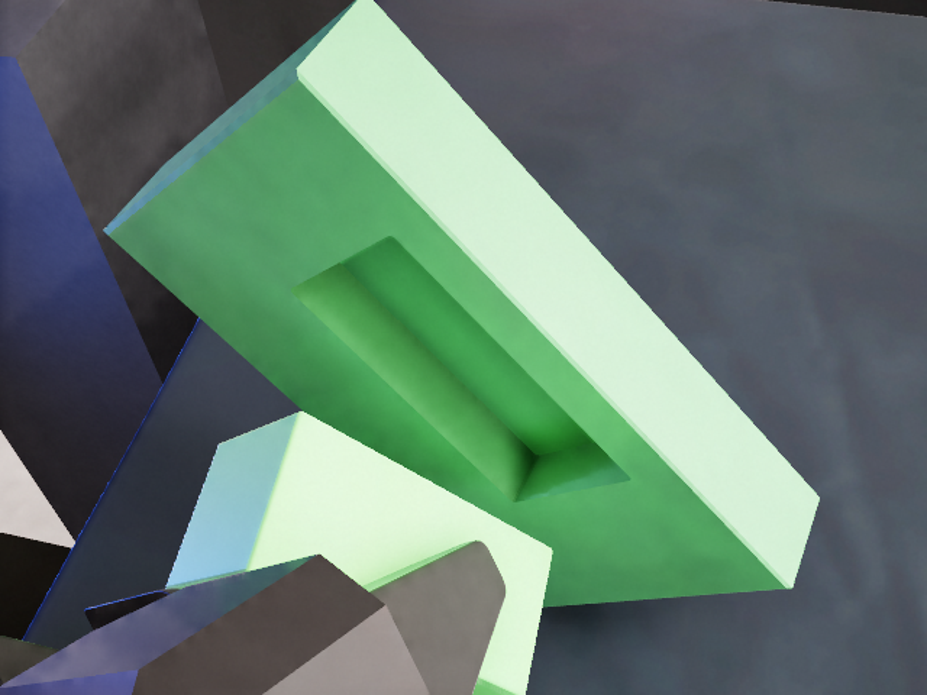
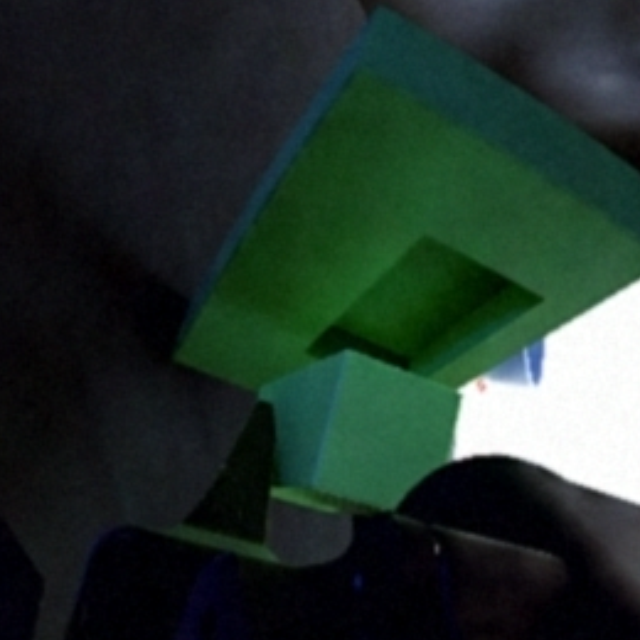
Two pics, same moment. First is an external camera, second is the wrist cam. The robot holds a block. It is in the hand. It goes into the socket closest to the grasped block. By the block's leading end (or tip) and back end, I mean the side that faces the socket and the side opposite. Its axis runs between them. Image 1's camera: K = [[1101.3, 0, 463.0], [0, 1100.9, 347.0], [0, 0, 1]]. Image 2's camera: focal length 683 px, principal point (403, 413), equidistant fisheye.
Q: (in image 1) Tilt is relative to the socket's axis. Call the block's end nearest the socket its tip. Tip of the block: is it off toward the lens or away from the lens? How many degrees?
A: Toward the lens, 4.0°
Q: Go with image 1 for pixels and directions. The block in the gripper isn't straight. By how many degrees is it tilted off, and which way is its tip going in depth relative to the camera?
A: 4.0°, tip toward the camera
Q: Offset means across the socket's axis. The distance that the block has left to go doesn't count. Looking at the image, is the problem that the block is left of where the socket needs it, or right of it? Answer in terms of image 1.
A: It's left of it.
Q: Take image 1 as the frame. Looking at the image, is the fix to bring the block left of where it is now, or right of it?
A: The fix is to bring it right.
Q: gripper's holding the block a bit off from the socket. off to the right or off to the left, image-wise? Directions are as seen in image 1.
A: to the left
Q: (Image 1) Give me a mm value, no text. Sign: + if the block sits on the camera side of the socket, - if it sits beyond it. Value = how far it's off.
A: -13
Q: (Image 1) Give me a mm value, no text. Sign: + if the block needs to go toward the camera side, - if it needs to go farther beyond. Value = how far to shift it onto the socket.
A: 13
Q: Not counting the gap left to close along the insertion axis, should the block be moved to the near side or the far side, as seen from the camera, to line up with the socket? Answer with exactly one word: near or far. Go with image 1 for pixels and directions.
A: near
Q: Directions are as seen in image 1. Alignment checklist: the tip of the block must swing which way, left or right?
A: right
